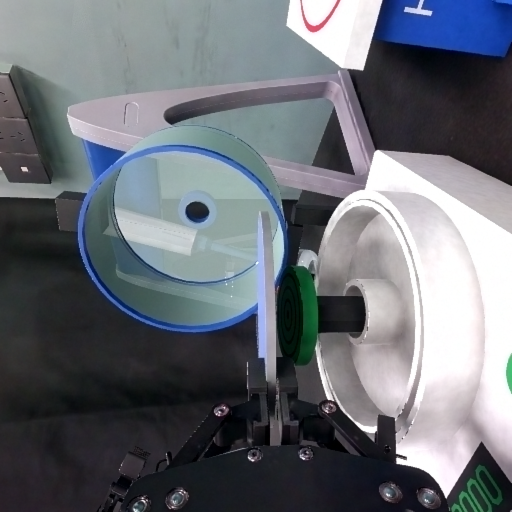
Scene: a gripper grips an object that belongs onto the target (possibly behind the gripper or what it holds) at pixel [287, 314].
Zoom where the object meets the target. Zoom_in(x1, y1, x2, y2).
zoom_in(130, 170, 430, 470)
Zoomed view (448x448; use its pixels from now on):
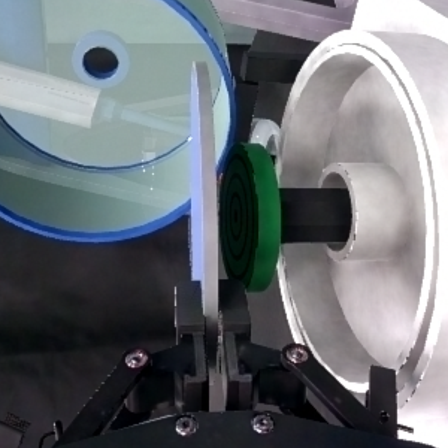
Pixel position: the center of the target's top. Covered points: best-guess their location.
(235, 216)
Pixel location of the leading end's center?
(206, 216)
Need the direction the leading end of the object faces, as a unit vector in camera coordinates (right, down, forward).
[1.00, -0.01, 0.02]
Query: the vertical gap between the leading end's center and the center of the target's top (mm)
11.8
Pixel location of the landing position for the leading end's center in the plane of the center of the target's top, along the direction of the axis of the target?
(238, 216)
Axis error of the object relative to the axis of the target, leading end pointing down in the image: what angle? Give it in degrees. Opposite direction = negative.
-1
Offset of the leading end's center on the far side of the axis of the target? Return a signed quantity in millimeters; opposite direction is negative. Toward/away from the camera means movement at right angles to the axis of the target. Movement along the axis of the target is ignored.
-4.1
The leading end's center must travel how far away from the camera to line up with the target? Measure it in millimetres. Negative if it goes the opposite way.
4.1
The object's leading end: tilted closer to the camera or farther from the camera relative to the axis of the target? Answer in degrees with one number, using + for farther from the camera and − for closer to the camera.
-9
